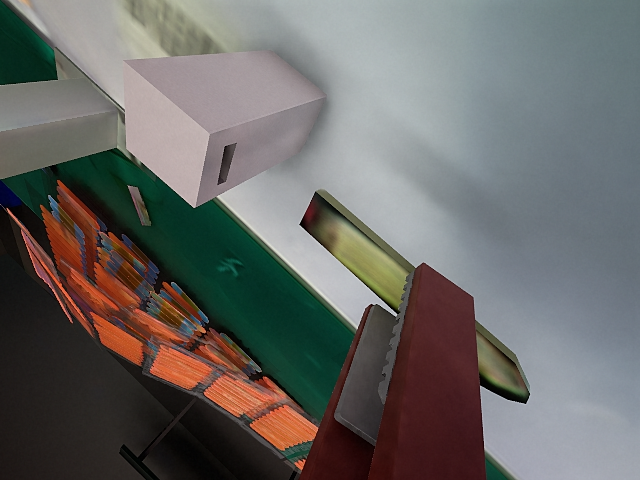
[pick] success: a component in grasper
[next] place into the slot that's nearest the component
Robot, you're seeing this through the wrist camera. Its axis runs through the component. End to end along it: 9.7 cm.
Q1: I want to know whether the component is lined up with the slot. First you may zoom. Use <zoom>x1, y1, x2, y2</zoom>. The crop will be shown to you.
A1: <zoom>170, 50, 420, 300</zoom>
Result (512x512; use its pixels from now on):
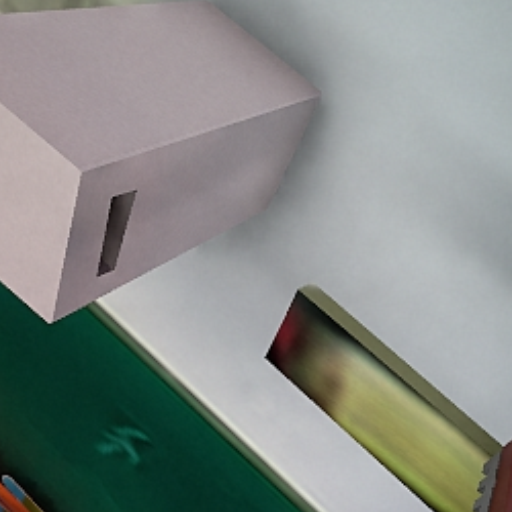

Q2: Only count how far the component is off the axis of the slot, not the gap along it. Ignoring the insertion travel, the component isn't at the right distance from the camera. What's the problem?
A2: It's too close to the camera.
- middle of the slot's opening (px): (113, 236)
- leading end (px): (283, 320)
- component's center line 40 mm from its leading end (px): (460, 476)
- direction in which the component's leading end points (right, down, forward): [-0.74, -0.66, 0.10]
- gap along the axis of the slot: 3.5 cm
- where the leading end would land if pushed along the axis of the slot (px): (136, 196)
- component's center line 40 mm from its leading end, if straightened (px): (462, 471)
